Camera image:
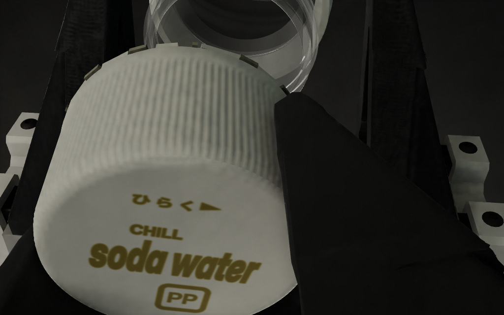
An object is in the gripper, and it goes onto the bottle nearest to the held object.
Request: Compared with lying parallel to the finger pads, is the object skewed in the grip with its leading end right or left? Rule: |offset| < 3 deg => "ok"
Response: ok
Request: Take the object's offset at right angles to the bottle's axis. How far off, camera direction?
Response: 5 mm too far from the camera.
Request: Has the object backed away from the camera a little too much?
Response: Yes
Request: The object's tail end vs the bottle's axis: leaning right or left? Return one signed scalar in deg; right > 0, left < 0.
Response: 7
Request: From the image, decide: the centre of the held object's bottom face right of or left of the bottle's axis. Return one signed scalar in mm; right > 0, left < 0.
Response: -3
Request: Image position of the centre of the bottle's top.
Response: [228, 57]
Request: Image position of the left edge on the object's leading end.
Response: [63, 124]
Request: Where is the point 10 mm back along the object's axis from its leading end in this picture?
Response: [181, 200]
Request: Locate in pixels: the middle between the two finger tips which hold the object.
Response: [203, 211]
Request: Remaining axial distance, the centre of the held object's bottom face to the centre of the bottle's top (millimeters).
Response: 15 mm
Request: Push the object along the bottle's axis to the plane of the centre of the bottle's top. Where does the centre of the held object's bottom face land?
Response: [203, 79]
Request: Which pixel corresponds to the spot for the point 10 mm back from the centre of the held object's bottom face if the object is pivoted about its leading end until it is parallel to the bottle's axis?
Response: [171, 199]
